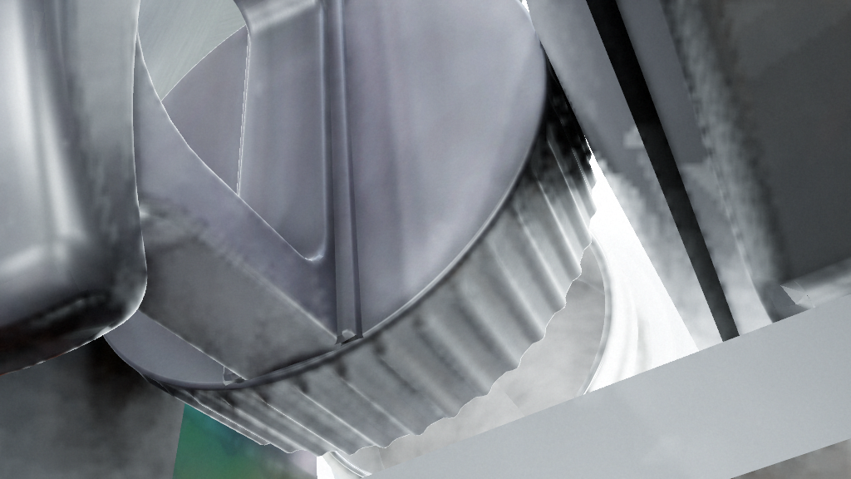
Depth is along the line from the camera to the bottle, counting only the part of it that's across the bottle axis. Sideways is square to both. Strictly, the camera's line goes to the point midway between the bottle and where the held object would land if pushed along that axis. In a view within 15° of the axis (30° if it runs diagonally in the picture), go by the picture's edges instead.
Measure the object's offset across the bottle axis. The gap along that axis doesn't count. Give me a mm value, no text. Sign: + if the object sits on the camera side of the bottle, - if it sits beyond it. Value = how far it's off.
-3.7
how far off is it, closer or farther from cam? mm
farther, 3.7 mm
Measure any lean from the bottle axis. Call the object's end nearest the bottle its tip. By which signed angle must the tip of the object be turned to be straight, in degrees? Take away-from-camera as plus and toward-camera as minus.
-2°
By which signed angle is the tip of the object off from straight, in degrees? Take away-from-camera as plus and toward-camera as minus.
+2°
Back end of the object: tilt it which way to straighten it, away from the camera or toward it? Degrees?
Away from the camera, 2°
